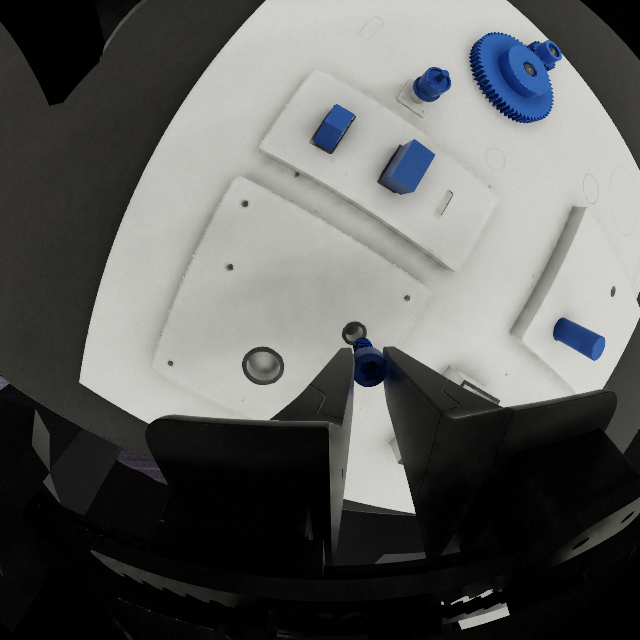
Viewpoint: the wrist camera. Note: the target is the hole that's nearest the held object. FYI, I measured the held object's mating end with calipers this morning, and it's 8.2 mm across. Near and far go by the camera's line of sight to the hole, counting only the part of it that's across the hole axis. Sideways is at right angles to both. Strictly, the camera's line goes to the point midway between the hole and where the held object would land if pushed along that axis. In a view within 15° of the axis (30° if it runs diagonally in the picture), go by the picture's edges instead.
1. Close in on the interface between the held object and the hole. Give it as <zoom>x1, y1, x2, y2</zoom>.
<zoom>300, 310, 400, 410</zoom>
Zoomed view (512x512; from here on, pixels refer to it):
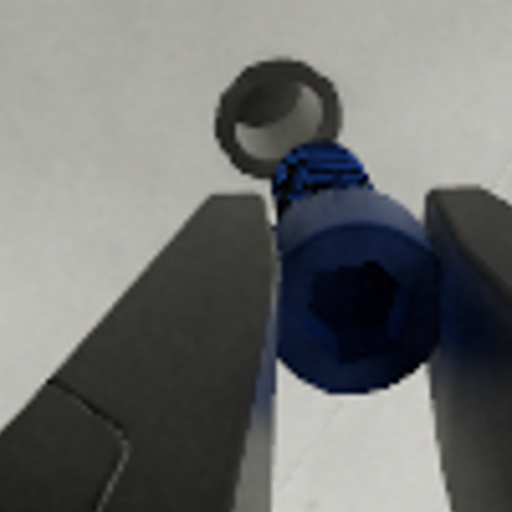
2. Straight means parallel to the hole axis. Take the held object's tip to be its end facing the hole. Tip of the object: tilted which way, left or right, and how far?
4° to the right
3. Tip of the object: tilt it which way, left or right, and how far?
4° to the left
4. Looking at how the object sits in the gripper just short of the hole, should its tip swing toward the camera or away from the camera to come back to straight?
Its tip should swing 9° toward the camera.
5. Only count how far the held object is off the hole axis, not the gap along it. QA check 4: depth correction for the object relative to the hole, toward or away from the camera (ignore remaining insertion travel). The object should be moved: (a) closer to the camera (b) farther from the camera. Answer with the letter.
b
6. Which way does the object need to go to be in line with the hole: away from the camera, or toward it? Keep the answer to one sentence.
It needs to go away from the camera.
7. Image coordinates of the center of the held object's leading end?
[318, 184]
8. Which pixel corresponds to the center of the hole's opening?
[279, 121]
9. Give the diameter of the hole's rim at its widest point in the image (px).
90 px
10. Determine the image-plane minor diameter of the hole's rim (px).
82 px
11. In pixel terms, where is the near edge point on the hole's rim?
[258, 85]
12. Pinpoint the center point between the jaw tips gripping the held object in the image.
[324, 258]
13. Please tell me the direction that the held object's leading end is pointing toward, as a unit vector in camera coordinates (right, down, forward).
[0.04, -0.22, 0.98]
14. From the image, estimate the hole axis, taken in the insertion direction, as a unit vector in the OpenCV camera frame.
[-0.10, -0.31, 0.95]
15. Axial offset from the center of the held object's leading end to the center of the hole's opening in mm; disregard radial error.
21.1 mm
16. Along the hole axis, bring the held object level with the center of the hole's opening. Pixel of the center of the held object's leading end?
[269, 99]
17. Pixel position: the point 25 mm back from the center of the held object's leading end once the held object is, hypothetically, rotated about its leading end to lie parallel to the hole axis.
[397, 322]
